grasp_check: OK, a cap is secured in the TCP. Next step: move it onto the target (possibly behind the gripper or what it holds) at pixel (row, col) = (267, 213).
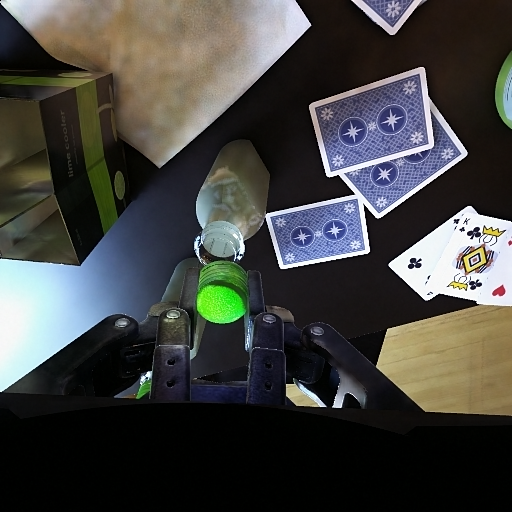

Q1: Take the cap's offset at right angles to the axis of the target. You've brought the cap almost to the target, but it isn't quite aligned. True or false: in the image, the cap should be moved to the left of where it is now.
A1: True

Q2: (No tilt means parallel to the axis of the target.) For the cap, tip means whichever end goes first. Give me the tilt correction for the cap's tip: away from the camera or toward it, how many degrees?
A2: Toward the camera, 4.4°

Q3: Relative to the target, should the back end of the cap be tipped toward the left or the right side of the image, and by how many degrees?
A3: Toward the left side, 6.3 degrees

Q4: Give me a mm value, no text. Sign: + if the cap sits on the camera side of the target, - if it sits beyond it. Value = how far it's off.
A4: 3.1

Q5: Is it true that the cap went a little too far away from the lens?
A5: No
